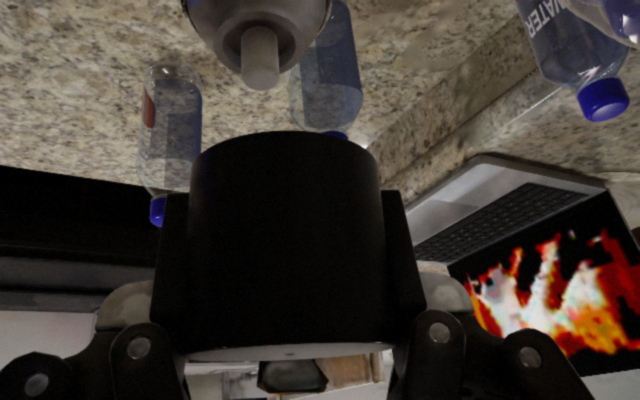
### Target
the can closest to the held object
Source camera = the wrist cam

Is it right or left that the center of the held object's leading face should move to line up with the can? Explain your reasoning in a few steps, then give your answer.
Leading end at (285,176), can at (261,80)
Gap along the axis ≈ 36.6 mm
Pushed straight on, it lands at (279,73)
Its miss has a component of 18.5 px right
Scale that way ≈ 3.19 px/mm
Offset = 18.5 / 3.19 = 5.8 mm
Answer: left

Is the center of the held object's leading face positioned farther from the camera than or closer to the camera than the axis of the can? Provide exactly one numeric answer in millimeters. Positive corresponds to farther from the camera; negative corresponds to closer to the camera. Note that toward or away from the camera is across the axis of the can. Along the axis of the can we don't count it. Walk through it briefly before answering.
Leading end at (285,176), can at (261,80)
Gap along the axis ≈ 36.6 mm
Pushed straight on, it lands at (279,73)
Its miss has a component of 6.6 px closer to the camera
Scale that way ≈ 2.12 px/mm
Offset = 6.6 / 2.12 = 3.1 mm
Answer: -3.1

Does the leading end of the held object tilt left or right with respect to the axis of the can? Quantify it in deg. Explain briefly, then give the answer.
Leading end at (285,176)
30 mm back along its center line: (288,282)
If it were straight, that would be at (292,280)
The difference has a component of 3.7 px left
At about 3.94 px/mm, that's 3.7 / 3.94 = 0.9 mm
Its back end leans asin(0.9 / 30) = 2° that way, so its leading end points right
Answer: 2 degrees right

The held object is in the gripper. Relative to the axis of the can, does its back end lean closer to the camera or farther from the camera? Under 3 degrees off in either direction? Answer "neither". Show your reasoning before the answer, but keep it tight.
Leading end at (285,176)
30 mm back along its center line: (288,282)
If it were straight, that would be at (292,280)
The difference has a component of 2.2 px farther from the camera
At about 1.1 px/mm, that's 2.2 / 1.1 = 2.0 mm
Its back end leans asin(2.0 / 30) = 4° that way, so its leading end points closer to the camera
Answer: farther
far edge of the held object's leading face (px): (286,209)
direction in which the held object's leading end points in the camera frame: [-0.05, -0.93, 0.37]
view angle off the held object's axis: 65 degrees
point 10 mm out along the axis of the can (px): (262,106)
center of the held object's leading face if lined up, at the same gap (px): (265,182)
